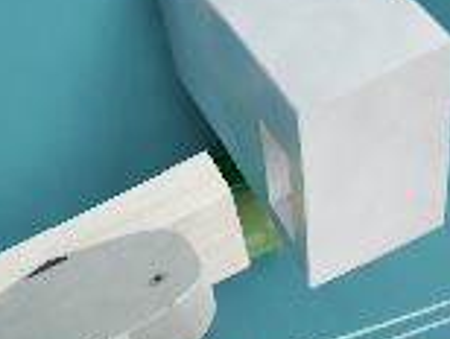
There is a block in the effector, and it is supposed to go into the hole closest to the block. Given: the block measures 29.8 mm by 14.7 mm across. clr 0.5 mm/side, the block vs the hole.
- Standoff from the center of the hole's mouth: 14.6 mm

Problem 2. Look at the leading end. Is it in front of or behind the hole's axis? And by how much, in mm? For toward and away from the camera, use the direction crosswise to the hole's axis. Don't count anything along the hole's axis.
Can't tell exactly from this view: somewhere between 8.0 mm in front and 5.0 mm behind. A closer look or another angle would help.
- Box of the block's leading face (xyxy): [205, 149, 250, 266]
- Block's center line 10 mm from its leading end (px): (194, 227)
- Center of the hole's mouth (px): (278, 181)
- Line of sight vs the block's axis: 83°
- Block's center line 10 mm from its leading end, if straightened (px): (193, 225)
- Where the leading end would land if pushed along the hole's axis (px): (281, 185)

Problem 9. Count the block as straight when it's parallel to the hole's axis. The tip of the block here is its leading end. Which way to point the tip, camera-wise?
Away from the camera.

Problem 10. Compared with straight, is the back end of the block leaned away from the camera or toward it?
Away from the camera

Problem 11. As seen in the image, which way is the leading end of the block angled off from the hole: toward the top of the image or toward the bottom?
top

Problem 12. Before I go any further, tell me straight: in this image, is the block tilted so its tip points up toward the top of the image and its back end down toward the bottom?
Yes
